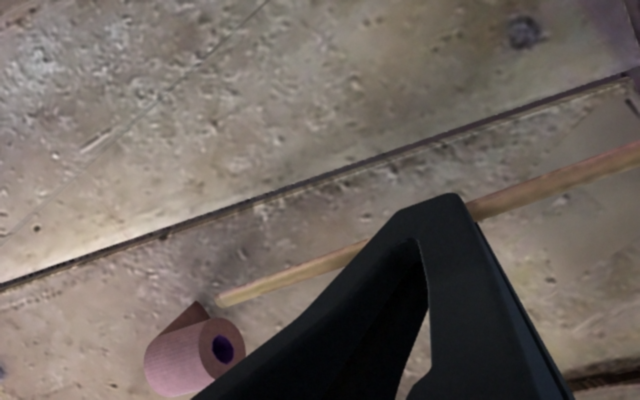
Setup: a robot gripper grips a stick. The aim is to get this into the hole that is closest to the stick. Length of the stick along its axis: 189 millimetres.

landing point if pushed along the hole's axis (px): (217, 301)
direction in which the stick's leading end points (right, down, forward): [-0.78, 0.33, 0.53]

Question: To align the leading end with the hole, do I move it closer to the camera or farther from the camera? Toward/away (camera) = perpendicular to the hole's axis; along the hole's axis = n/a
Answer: closer

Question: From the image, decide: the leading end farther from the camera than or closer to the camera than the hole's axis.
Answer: farther
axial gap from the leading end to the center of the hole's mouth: 1.1 mm
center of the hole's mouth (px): (223, 349)
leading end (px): (220, 300)
